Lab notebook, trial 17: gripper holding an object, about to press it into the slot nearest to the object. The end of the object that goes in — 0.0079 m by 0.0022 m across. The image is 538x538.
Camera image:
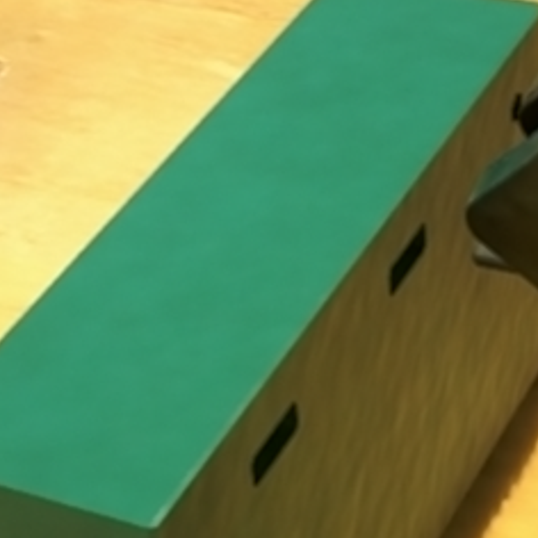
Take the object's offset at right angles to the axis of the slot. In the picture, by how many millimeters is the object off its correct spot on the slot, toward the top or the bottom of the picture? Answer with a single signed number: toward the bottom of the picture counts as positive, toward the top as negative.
-4.7 mm
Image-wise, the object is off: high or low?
High
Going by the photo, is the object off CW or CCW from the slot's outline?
It's off 22° CCW.
